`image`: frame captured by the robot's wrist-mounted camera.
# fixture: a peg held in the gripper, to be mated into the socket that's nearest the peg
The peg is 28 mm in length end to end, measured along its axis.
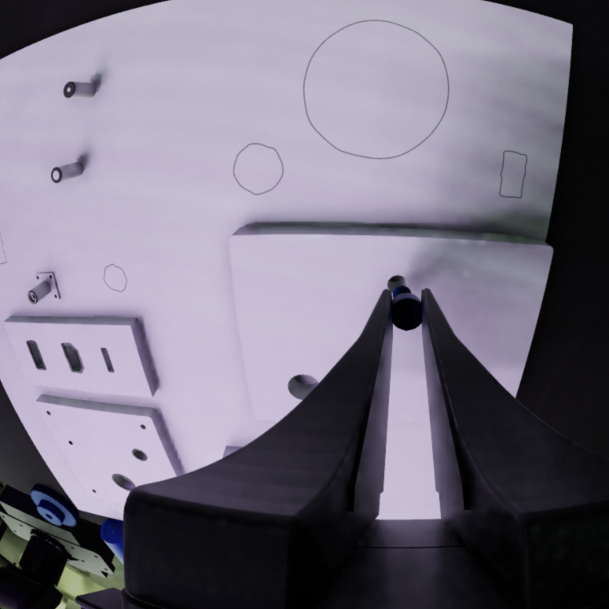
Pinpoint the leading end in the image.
(401, 294)
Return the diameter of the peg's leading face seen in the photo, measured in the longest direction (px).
19
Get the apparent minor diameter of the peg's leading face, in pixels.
18
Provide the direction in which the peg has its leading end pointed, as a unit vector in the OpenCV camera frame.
[-0.05, -0.31, 0.95]
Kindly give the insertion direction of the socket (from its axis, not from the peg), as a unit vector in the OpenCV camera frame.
[-0.10, -0.46, 0.88]
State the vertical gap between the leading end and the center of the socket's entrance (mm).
10
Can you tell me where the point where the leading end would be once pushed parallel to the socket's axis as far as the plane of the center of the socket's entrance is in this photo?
(399, 284)
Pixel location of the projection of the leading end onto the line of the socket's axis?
(400, 294)
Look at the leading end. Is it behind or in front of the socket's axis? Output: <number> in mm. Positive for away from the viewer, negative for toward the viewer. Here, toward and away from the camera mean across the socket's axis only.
0
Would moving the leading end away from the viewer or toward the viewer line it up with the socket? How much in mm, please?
0 mm
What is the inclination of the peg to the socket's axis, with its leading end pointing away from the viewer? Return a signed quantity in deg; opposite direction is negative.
10
